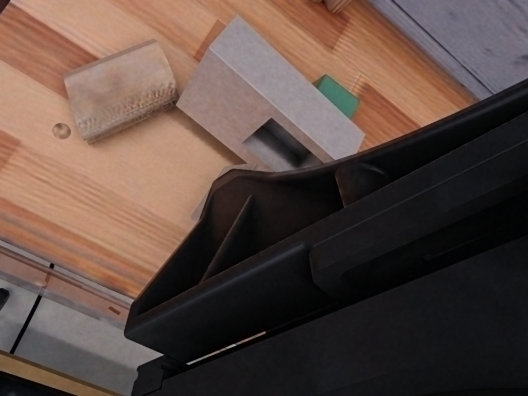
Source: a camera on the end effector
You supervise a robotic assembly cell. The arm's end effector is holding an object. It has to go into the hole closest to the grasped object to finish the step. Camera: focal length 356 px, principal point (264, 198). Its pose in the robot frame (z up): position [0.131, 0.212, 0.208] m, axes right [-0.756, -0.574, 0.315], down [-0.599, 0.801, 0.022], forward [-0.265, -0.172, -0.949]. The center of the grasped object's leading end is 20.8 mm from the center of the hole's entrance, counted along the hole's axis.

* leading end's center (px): (262, 184)
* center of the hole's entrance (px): (280, 153)
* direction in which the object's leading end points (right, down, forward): [0.50, -0.82, 0.29]
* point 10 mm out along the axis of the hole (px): (271, 168)
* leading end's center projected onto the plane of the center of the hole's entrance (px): (282, 151)
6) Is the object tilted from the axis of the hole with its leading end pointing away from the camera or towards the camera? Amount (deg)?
towards, 9.2 degrees
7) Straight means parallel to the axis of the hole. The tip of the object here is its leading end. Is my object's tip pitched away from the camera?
No.
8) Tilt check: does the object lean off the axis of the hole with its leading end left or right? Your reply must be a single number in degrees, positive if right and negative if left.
0.5
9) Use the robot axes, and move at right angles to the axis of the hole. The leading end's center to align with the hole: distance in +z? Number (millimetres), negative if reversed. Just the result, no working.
-1.9
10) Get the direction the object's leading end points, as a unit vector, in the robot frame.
[0.03, -0.99, -0.14]
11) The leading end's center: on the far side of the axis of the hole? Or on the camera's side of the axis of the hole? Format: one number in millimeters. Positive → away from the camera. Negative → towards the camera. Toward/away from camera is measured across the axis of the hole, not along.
-2.0
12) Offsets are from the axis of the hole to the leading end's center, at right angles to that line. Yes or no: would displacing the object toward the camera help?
No
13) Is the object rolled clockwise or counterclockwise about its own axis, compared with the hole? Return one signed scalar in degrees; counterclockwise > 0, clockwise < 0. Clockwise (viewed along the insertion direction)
-11.5
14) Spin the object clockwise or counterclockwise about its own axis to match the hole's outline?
counterclockwise
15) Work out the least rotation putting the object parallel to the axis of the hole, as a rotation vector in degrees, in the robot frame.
[9, 1, -2]
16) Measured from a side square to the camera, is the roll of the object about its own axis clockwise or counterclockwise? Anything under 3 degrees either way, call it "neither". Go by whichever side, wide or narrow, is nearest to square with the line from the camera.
clockwise
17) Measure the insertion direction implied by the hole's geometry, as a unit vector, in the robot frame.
[0.00, -0.96, -0.29]
